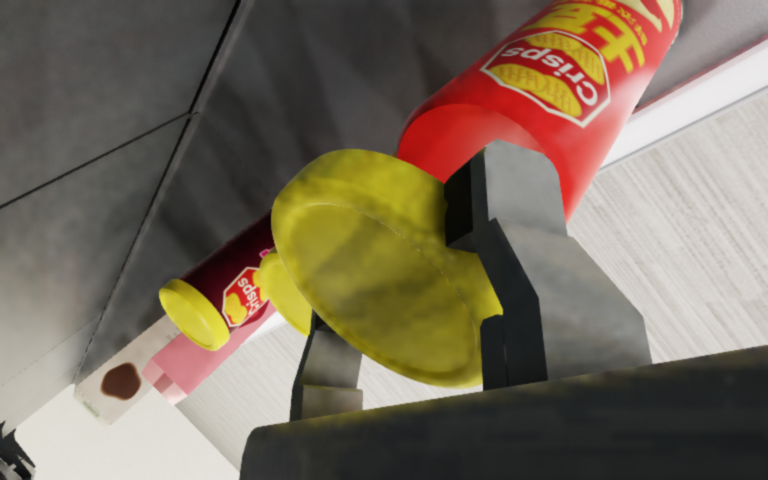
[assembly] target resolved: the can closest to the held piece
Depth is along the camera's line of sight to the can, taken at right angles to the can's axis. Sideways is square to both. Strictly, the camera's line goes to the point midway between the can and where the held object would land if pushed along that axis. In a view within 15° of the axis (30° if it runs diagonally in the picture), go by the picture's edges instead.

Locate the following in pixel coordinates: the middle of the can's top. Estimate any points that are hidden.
[471, 188]
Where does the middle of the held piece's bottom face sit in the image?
[399, 265]
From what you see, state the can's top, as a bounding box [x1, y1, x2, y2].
[396, 101, 563, 261]
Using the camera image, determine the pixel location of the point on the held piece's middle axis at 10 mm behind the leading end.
[378, 289]
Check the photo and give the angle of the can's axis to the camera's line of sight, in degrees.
41°
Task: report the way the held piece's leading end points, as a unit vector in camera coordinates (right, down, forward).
[0.56, -0.61, 0.55]
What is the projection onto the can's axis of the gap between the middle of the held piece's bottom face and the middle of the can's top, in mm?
51.6 mm
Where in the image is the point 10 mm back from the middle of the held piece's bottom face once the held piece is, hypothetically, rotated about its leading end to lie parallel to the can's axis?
[379, 288]
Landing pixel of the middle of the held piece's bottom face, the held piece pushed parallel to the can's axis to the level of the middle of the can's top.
[480, 173]
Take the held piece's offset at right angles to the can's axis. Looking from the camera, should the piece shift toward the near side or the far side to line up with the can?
Far side
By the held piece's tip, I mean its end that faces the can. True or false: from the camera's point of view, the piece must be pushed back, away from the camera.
True
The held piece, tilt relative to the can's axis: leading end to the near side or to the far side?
Near side
